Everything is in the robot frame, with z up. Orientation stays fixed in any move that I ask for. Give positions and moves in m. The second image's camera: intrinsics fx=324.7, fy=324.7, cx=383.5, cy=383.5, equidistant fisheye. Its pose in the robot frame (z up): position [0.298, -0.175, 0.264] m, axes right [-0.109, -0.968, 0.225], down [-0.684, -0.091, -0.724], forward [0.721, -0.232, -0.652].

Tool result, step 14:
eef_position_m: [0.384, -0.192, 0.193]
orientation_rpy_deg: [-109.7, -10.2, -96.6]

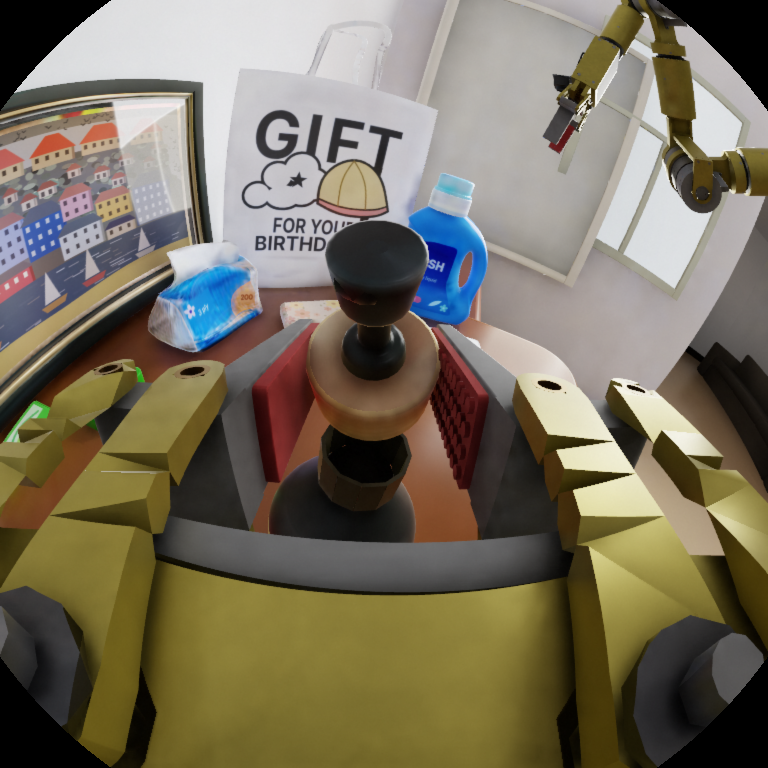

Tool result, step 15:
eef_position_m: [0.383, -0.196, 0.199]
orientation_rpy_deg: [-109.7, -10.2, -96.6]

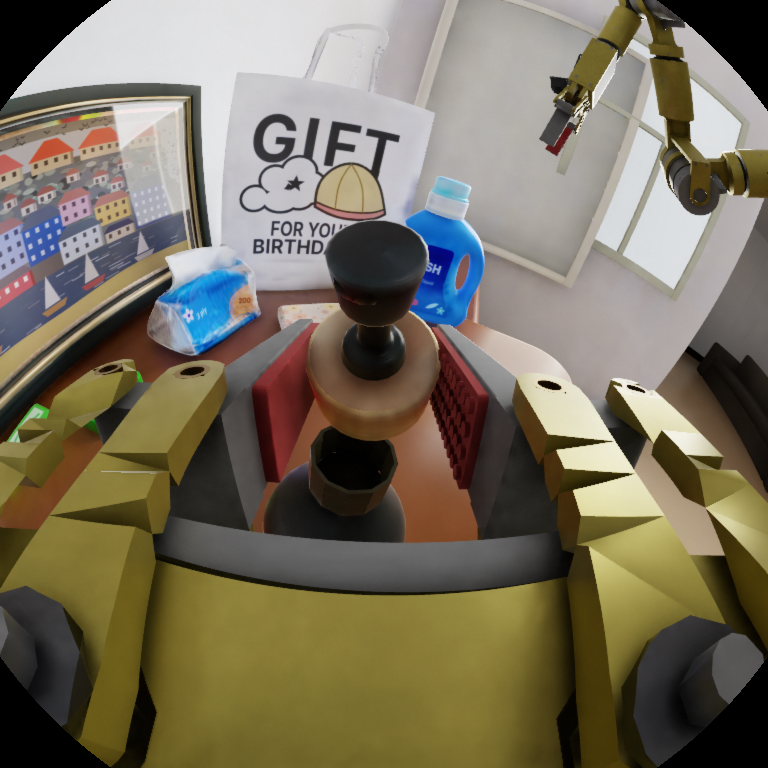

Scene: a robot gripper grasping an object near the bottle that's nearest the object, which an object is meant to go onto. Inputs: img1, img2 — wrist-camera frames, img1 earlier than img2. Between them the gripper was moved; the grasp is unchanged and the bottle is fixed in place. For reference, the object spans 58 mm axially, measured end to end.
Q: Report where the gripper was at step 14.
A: [0.384, -0.192, 0.193]
